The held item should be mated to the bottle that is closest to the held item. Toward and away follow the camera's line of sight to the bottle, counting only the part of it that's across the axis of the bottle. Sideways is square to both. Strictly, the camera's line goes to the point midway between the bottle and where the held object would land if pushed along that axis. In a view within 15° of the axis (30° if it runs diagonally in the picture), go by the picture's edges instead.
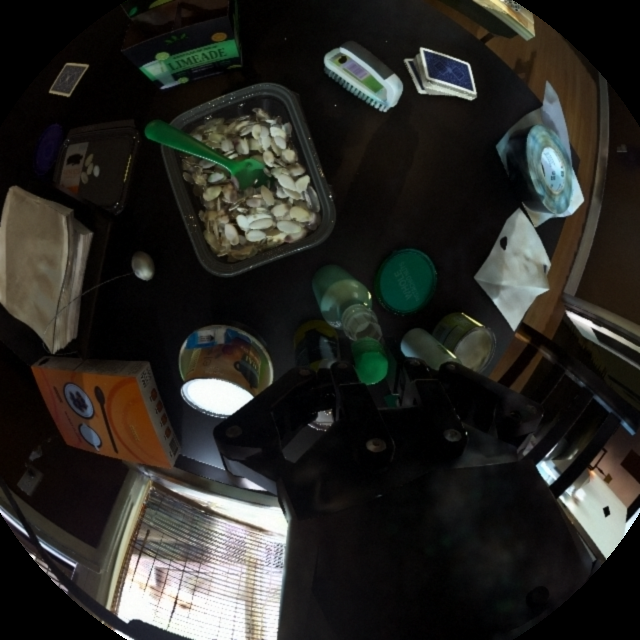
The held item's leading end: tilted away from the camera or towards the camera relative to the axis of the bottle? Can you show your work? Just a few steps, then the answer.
If it were straight, the held item would be seen about 33° from end-on
It's seen about 28° from end-on
Its rear end leans 33 - 28 = 5° towards the camera, so its leading end points away from the camera
Answer: away
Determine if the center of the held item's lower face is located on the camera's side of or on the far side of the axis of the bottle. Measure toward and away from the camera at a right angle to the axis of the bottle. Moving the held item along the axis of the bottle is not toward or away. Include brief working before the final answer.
Leading end at (365, 354), bottle at (368, 335)
Gap along the axis ≈ 4.7 mm
Pushed straight on, it lands at (363, 350)
Its miss has a component of 10.6 px away from the camera
Scale that way ≈ 1.26 px/mm
Offset = 10.6 / 1.26 = 8.4 mm
Answer: far side
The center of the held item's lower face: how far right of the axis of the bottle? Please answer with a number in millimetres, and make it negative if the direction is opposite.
-8.3
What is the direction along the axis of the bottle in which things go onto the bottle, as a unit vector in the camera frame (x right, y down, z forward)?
[-0.12, -0.35, 0.93]
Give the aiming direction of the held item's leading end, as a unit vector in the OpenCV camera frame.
[0.02, -0.32, 0.95]
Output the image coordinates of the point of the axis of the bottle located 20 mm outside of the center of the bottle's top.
(377, 348)
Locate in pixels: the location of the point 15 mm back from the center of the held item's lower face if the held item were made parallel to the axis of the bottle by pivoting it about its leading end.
(372, 365)
